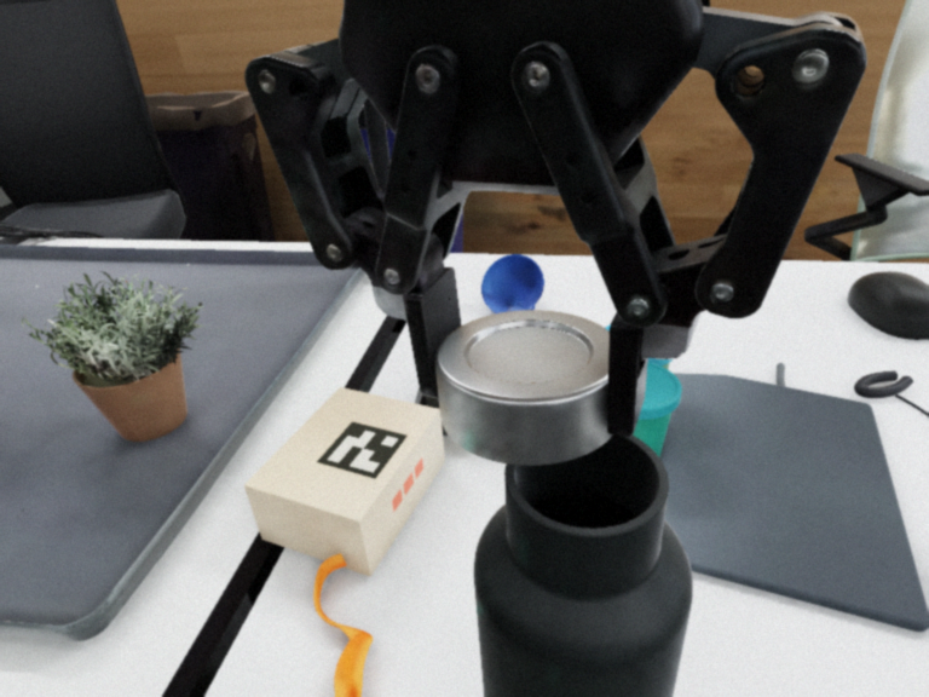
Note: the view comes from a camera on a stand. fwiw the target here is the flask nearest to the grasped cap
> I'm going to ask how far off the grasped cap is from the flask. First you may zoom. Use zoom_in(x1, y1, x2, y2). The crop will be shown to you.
zoom_in(380, 200, 850, 670)
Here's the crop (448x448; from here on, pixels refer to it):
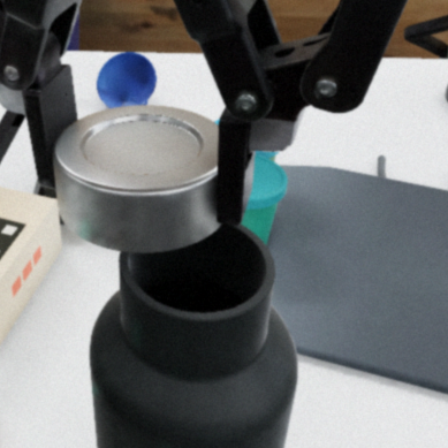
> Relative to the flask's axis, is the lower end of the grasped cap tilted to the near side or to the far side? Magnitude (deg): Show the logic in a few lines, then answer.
Lower end at [142, 199]
20 mm back along its center line: [141, 147]
If it were straight, that would be at [142, 149]
The difference has a component of 2.1 px to the far side
At about 1.74 px/mm, that's 2.1 / 1.74 = 1.2 mm
Its tail end leans asin(1.2 / 20) = 3° that way, so its lower end points to the near side
=> 3° to the near side
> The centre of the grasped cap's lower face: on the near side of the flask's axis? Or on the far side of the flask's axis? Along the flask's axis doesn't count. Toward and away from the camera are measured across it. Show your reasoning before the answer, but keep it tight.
Lower end at [142, 199], flask at [195, 259]
Gap along the axis ≈ 11.1 mm
Pushed straight on, it lands at [142, 225]
Its miss has a component of 32.2 px to the far side
Scale that way ≈ 2.06 px/mm
Offset = 32.2 / 2.06 = 15.6 mm
=> far side
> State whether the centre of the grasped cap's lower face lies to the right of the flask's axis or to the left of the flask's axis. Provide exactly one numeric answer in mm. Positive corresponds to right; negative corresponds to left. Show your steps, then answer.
Lower end at [142, 199], flask at [195, 259]
Gap along the axis ≈ 11.1 mm
Pushed straight on, it lands at [142, 225]
Its miss has a component of 53.5 px left
Scale that way ≈ 3.08 px/mm
Offset = 53.5 / 3.08 = 17.4 mm
=> -17.4
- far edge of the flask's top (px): [193, 210]
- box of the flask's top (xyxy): [118, 210, 275, 320]
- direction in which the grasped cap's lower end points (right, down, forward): [0.07, 0.87, 0.48]
